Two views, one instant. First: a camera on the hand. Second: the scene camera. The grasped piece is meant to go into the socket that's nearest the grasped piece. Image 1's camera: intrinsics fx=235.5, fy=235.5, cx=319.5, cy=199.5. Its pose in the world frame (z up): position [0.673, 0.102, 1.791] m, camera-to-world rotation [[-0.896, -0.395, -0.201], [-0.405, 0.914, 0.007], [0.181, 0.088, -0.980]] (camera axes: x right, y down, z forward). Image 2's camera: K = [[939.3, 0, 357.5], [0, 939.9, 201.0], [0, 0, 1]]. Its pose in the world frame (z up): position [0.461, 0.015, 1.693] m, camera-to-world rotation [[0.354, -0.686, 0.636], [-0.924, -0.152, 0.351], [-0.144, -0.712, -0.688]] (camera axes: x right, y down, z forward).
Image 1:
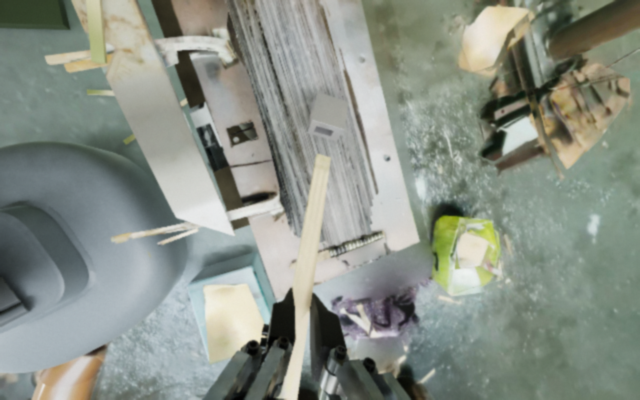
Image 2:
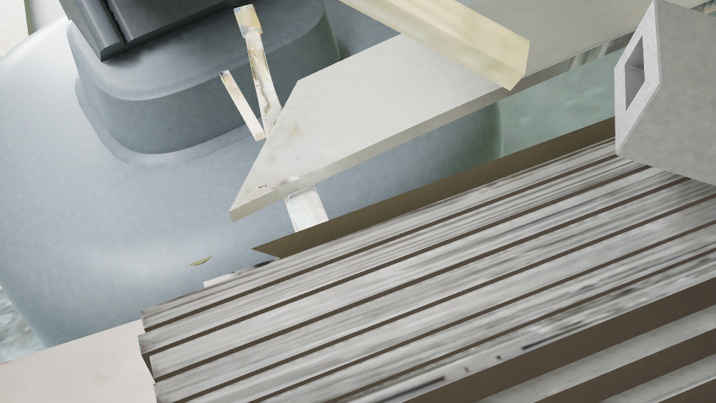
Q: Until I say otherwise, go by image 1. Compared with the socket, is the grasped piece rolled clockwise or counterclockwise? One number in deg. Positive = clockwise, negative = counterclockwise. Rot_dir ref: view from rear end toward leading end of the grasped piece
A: -2
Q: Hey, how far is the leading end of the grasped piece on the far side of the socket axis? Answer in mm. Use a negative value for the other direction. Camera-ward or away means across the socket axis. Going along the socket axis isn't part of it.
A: +5.3
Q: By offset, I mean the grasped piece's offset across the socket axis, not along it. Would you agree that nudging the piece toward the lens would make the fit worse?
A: No
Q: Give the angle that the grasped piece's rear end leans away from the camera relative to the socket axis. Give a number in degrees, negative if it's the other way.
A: -12
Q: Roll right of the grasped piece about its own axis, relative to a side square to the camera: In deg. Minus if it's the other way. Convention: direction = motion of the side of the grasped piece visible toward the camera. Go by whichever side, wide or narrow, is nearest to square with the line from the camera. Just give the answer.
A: +9
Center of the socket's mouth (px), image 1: (323, 131)
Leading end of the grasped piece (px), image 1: (323, 157)
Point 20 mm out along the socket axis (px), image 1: (320, 148)
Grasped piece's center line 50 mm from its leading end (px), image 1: (316, 199)
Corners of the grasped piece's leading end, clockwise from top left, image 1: (316, 153), (330, 157), (329, 161), (315, 157)
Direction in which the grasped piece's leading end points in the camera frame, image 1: [0.13, -0.85, 0.51]
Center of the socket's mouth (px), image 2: (634, 72)
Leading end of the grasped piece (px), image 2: (521, 66)
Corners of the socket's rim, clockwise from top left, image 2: (642, 33), (644, 81), (625, 112), (624, 64)
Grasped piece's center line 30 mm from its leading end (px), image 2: (411, 6)
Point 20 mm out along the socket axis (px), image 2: (555, 48)
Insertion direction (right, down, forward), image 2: [0.96, 0.29, 0.05]
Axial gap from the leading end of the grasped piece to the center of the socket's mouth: 26.7 mm
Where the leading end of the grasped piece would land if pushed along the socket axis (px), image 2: (626, 98)
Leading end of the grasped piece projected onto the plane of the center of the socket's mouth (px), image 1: (326, 134)
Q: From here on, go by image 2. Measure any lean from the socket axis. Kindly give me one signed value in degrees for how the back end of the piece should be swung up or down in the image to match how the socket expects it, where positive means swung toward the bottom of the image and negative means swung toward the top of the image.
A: +11°
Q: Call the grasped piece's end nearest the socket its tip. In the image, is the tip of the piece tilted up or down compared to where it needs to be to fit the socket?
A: down
